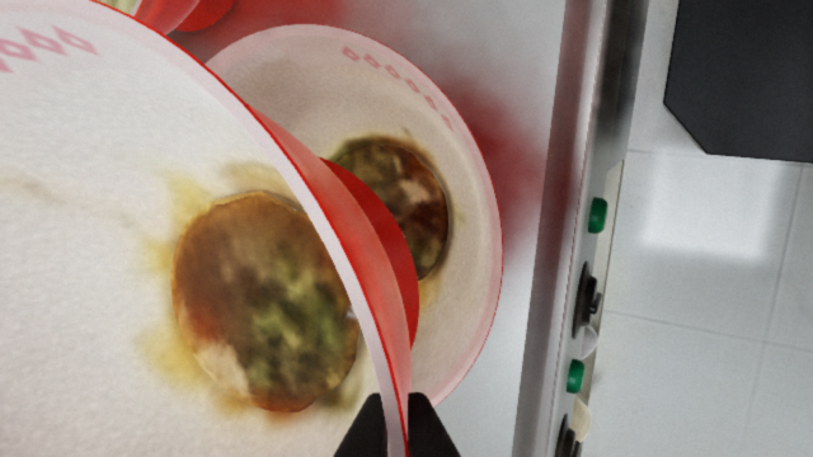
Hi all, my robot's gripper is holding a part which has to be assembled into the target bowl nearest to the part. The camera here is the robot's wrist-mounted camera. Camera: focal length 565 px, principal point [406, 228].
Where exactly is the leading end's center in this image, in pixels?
[294, 286]
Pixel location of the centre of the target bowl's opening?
[299, 241]
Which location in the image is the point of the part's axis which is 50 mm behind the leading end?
[201, 331]
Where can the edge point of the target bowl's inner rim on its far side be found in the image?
[167, 293]
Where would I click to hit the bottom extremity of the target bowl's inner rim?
[368, 429]
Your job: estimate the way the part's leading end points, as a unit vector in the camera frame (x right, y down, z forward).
[0.39, -0.18, 0.90]
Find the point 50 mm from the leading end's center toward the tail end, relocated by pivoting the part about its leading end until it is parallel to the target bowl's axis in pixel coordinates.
[198, 328]
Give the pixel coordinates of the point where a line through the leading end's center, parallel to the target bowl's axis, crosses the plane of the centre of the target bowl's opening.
[327, 272]
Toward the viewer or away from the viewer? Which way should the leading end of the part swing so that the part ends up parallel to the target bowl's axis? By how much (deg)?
Toward, 1°
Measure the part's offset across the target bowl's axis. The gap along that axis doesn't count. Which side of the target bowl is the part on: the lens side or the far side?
the lens side
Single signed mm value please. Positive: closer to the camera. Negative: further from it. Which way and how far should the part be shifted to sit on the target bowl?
-8.2
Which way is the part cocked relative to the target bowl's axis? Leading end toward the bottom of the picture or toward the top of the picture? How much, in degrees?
Up, 1°
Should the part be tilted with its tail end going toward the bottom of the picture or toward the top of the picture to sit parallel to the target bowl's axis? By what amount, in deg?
Up, 1°
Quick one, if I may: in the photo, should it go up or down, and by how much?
Up, 16.5 mm
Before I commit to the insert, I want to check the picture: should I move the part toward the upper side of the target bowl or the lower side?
Move it toward the upper side in the picture.
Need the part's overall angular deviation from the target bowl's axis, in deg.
2°
